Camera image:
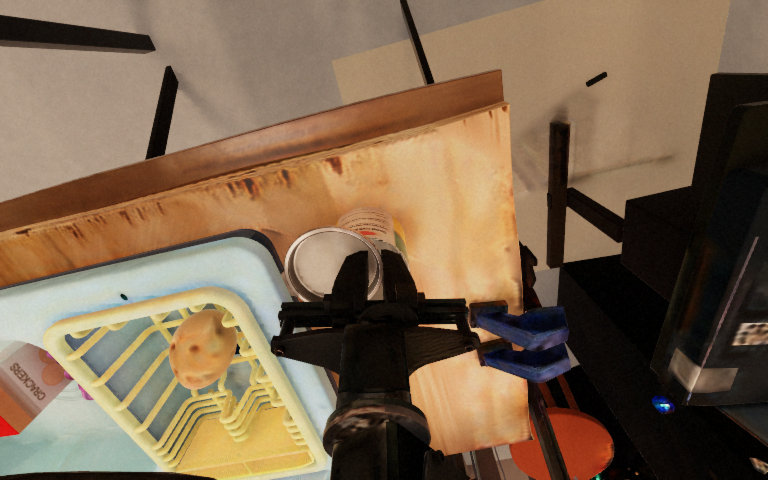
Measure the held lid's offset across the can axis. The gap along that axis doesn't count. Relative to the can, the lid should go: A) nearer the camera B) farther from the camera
B
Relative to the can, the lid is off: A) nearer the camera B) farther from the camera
A
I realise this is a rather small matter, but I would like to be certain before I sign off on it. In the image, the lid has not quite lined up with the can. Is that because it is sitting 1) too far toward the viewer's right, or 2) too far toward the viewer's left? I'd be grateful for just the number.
2
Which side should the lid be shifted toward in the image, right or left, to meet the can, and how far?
Right, 21.3 mm
